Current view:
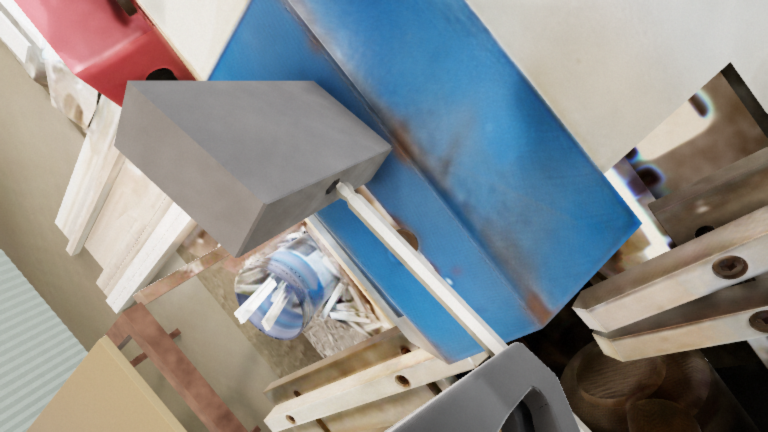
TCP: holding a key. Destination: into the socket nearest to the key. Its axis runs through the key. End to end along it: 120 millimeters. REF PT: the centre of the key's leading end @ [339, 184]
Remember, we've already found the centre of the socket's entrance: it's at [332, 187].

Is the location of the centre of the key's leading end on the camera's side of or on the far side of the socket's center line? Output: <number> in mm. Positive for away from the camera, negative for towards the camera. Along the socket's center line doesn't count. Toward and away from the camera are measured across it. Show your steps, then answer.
Leading end at [339, 184], socket at [332, 187]
Gap along the axis ≈ 0.5 mm
Pushed straight in, it lands at [338, 183]
Its miss has a component of 2.2 px away from the camera
Scale that way ≈ 0.76 px/mm
Offset = 2.2 / 0.76 = 2.9 mm
Answer: 2.9
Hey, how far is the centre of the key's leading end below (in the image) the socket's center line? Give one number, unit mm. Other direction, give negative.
-1.9
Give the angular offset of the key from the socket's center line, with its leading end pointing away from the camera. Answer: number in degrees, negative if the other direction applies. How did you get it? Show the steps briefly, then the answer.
If it were straight, the key would be seen about 77° from end-on
It's seen about 70° from end-on
Its back end leans 77 - 70 = 7° towards the camera, so its leading end points away from the camera
Answer: 7
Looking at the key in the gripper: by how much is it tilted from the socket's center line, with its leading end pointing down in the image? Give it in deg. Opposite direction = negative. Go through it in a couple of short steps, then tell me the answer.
Leading end at [339, 184]
50 mm back along its center line: [452, 301]
If it were straight, that would be at [459, 289]
The difference has a component of 13.4 px down in the image
At about 3.33 px/mm, that's 13.4 / 3.33 = 4.0 mm
Its back end leans asin(4.0 / 50) = 5° that way, so its leading end points up in the image
Answer: -5
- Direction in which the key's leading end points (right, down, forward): [-0.68, -0.70, 0.21]
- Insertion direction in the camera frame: [-0.75, -0.65, 0.08]
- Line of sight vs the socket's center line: 76 degrees
